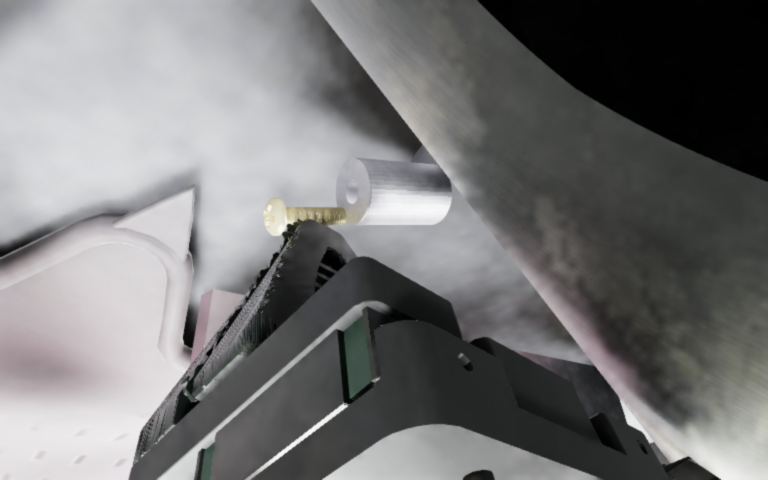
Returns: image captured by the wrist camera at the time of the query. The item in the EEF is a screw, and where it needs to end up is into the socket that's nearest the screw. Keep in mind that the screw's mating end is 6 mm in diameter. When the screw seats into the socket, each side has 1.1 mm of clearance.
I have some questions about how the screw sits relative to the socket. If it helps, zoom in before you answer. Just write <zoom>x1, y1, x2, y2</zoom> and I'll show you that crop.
<zoom>230, 140, 370, 280</zoom>
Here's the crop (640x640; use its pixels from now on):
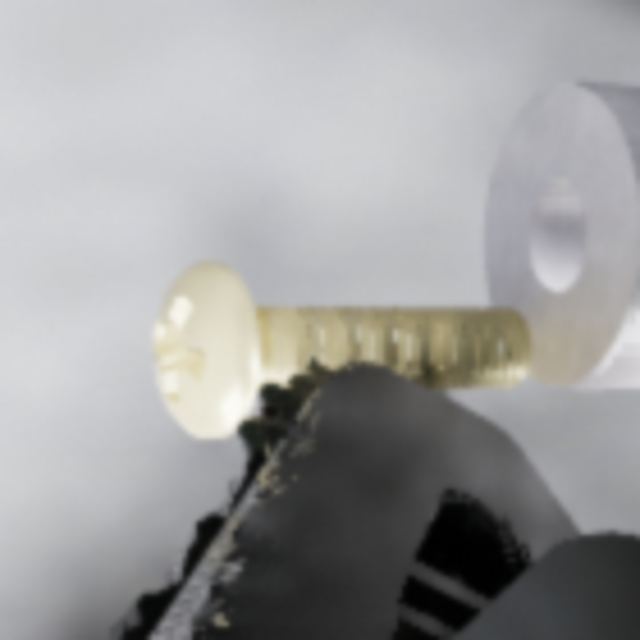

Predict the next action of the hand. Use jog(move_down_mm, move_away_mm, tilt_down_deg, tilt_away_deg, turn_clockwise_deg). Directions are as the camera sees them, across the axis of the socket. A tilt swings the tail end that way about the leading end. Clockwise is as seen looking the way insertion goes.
jog(-8.3, -6.1, -1, 6, 0)

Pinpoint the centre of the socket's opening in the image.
(557, 235)

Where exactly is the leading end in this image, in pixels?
(508, 347)

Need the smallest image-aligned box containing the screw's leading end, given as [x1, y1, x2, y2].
[484, 307, 532, 387]

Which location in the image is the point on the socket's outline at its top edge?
(558, 179)

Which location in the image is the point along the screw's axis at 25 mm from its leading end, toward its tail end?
(209, 350)

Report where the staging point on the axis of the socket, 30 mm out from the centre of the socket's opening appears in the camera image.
(161, 219)

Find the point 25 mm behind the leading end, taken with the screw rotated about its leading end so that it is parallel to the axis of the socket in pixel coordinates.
(191, 345)

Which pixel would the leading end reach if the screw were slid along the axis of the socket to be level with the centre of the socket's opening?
(513, 347)
